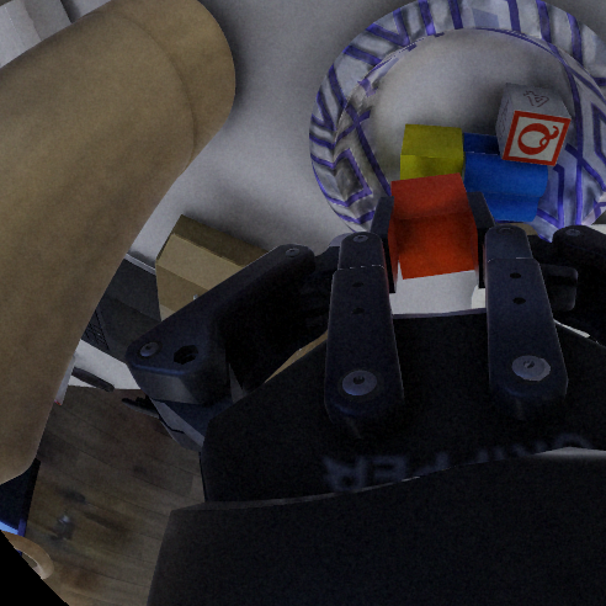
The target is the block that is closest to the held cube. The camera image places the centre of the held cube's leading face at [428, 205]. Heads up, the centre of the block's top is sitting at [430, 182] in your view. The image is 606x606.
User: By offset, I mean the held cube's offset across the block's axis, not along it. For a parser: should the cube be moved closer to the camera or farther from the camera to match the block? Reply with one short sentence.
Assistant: It should be moved farther from the camera.

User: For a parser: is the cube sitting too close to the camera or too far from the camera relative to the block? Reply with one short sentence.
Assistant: It is too close to the camera.

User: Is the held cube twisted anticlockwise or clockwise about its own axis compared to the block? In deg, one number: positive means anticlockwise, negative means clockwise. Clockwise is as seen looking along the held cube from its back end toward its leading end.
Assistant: 8

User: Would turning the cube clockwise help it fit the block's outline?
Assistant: Yes.

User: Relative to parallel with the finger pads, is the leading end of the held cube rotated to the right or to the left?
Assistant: left

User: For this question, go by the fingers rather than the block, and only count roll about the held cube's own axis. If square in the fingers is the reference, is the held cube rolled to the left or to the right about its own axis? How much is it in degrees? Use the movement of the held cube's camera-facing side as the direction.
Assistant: left, 2 deg

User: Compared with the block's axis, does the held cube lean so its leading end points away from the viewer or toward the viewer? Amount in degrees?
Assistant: away, 9 deg

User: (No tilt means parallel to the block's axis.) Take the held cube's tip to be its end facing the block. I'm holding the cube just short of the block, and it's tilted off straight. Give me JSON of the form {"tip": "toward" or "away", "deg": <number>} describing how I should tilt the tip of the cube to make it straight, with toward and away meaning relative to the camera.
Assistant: {"tip": "toward", "deg": 9}
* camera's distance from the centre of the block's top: 18.7 cm
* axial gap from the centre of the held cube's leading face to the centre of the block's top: 19.7 mm
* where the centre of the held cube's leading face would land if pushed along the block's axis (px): [429, 177]
